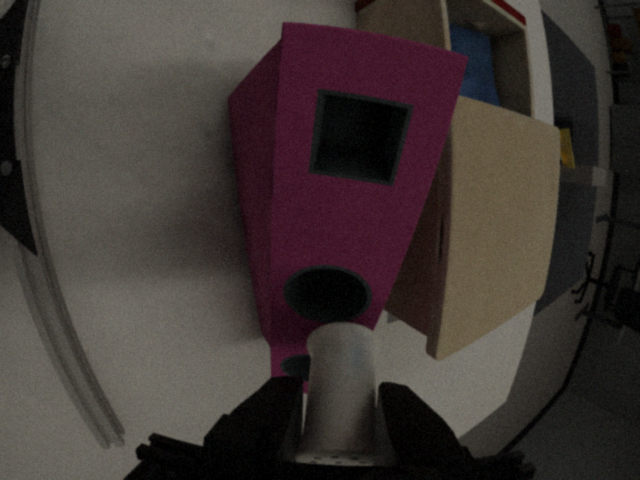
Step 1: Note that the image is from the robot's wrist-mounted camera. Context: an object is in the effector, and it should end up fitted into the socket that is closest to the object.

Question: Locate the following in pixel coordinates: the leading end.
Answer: [343, 343]

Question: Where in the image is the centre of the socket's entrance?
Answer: [327, 297]

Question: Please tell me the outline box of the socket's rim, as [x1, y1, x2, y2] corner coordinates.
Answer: [287, 268, 367, 320]

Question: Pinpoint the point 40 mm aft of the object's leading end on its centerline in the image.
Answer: [339, 437]

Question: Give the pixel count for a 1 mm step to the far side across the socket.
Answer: 1.7

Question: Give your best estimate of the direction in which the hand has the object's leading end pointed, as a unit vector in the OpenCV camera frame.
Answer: [0.08, -0.58, 0.81]

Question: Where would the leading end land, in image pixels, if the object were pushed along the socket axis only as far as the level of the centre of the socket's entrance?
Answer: [344, 325]

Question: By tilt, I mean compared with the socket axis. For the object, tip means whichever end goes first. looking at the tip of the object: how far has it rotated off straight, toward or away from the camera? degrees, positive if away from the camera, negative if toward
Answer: +3°

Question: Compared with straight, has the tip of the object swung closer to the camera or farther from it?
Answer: farther

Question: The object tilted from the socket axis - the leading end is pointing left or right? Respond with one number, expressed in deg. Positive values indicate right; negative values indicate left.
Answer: 0

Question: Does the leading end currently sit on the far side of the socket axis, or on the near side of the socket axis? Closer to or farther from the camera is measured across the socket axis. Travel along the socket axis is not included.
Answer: Far side

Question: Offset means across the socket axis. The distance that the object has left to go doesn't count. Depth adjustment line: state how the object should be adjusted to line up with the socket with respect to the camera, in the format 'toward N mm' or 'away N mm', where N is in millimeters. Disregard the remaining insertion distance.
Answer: toward 18.2 mm
